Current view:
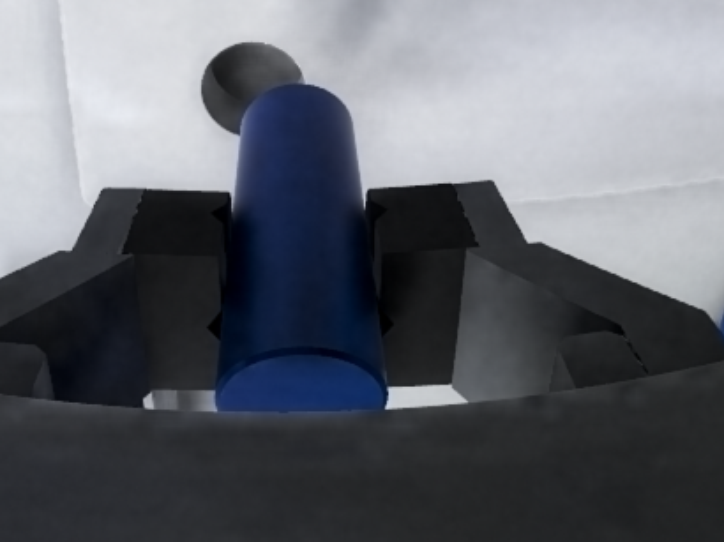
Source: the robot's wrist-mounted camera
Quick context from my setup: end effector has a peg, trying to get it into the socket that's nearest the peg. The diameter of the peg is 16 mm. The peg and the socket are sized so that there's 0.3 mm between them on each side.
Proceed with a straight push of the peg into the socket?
Not yet. Swing the peg's back end 6° toward the camera, pivoting on its leading end. Shift the peg 7 mm left and 1 mm away from the camera. Then guide it straight in.
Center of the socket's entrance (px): (253, 90)
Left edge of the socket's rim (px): (201, 87)
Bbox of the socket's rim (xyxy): [202, 42, 305, 136]
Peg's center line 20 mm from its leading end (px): (298, 217)
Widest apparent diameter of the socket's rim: 104 px
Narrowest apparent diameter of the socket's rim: 94 px
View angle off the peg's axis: 32°
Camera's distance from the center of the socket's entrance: 13.0 cm
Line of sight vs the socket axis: 24°
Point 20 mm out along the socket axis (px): (246, 147)
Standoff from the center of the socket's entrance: 16 mm
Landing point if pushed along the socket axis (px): (296, 86)
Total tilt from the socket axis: 6°
